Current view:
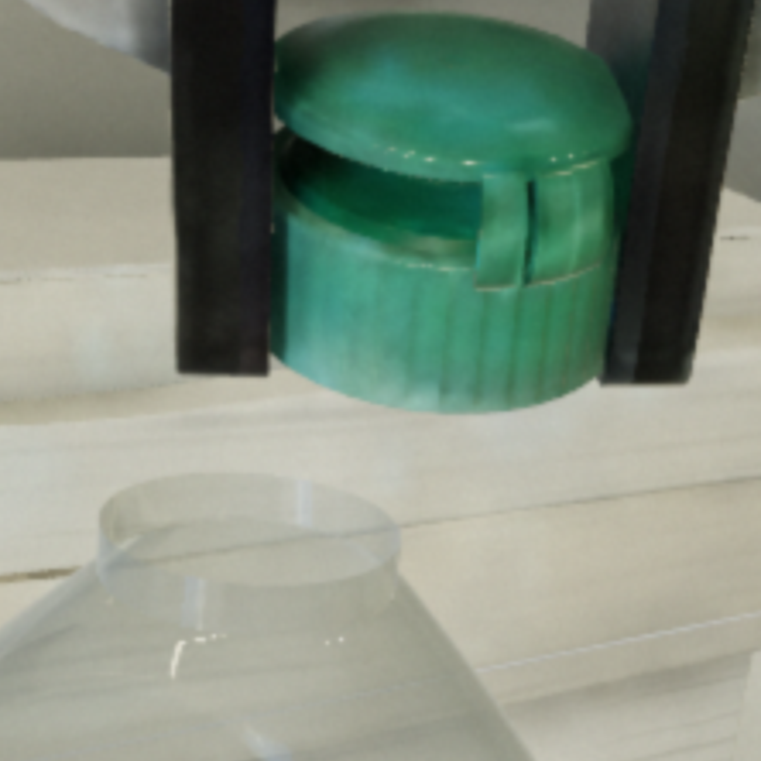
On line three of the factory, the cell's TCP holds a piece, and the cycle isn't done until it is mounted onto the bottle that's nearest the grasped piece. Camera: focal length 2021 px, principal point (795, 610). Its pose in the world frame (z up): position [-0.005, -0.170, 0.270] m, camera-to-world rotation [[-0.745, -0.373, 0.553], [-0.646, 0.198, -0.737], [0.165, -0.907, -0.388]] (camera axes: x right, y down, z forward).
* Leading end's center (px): (434, 318)
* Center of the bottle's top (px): (249, 574)
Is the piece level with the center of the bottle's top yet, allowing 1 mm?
No
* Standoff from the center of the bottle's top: 20 mm
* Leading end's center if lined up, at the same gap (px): (266, 332)
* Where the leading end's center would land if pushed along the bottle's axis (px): (411, 545)
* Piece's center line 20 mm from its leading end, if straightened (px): (459, 71)
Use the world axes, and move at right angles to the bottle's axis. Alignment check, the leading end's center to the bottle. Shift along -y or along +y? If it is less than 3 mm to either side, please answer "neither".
+y
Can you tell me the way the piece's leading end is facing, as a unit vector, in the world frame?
[0.16, -0.16, -0.97]
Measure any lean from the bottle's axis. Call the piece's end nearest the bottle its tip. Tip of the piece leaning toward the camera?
No
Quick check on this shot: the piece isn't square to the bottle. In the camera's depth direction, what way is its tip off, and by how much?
Away from the camera, 13°
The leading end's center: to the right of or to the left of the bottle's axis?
Right
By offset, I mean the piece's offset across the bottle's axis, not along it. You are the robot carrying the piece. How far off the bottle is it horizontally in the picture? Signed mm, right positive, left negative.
+13 mm
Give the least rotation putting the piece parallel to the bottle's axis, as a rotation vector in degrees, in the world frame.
[9, 9, 0]
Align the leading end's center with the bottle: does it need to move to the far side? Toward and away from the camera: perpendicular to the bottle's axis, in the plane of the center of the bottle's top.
No
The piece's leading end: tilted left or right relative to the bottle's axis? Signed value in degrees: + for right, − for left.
2
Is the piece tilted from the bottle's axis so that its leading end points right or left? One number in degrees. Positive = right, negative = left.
2
